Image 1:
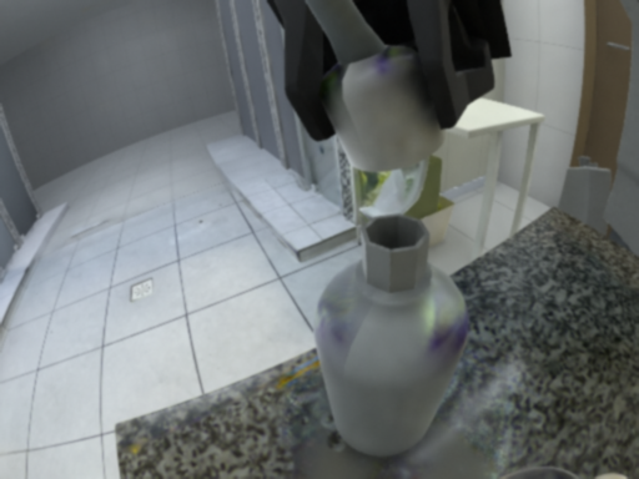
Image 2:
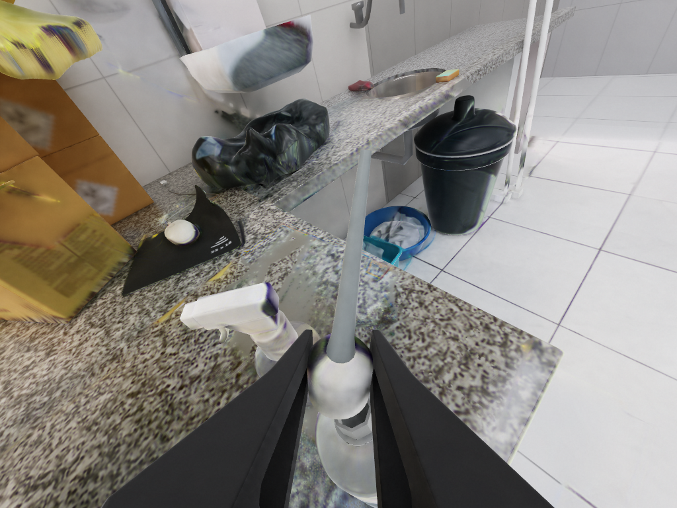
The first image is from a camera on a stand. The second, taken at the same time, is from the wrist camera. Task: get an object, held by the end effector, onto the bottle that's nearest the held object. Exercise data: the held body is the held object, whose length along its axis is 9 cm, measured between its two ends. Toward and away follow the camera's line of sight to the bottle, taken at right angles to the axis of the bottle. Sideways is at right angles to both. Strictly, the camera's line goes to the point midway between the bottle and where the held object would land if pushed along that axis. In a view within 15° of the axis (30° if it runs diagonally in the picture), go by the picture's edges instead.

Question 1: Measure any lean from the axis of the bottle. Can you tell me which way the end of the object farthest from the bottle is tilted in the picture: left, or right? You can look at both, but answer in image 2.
Right
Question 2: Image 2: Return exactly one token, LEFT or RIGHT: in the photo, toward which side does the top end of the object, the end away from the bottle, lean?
RIGHT
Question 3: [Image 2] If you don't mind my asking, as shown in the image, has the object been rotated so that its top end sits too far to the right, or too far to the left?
Its top end sits 18° too far to the right.
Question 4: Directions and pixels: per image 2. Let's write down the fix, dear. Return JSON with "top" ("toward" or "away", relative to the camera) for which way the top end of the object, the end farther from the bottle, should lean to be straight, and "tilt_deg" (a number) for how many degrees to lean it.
{"top": "toward", "tilt_deg": 2}
